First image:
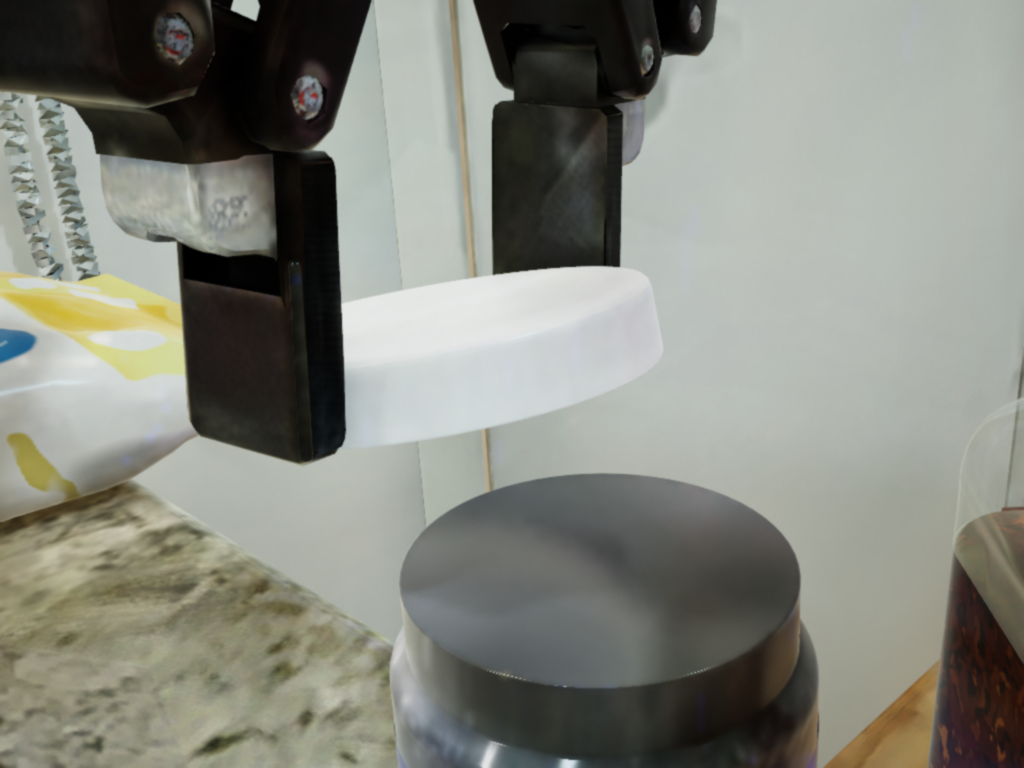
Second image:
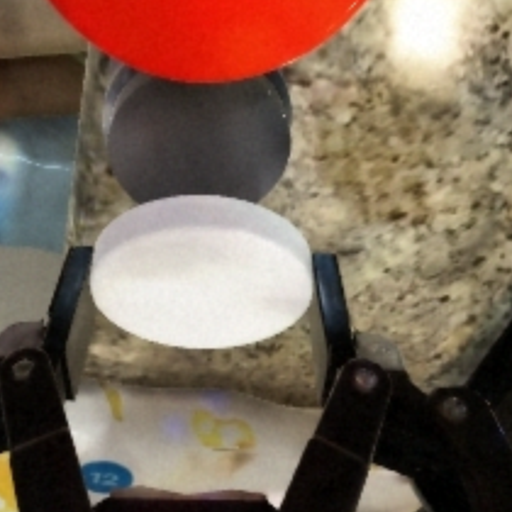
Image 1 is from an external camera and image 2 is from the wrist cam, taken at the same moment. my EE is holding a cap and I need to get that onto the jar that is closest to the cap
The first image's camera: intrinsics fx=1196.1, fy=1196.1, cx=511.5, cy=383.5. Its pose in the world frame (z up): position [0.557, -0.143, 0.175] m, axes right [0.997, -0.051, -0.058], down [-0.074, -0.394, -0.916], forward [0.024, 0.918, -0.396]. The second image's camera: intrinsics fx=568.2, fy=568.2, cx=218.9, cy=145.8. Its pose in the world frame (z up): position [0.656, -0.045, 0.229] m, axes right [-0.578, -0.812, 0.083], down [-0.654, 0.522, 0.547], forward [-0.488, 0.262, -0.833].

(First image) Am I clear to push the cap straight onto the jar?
Not yet. Swing the cap's tail end 6° right and 11° to the near side, pivoting on its leading end. Shift the cap 20.7 mm right and 15.3 mm to the near side. Then push it straight on.
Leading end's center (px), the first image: x=446, y=384
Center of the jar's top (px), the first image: x=596, y=562
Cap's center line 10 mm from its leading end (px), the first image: x=433, y=319
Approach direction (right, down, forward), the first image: [0.06, 0.92, 0.40]
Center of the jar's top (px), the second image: x=200, y=151
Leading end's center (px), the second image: x=202, y=264
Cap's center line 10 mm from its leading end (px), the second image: x=201, y=293
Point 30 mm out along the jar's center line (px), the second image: x=206, y=213
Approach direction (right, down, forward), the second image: [-0.08, -0.55, 0.83]
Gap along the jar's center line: 23.3 mm
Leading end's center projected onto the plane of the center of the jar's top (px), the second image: x=198, y=214
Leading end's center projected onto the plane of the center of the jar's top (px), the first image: x=457, y=519

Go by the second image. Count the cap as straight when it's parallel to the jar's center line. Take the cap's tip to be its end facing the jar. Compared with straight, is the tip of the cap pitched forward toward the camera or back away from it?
The tip is pitched forward toward the camera.
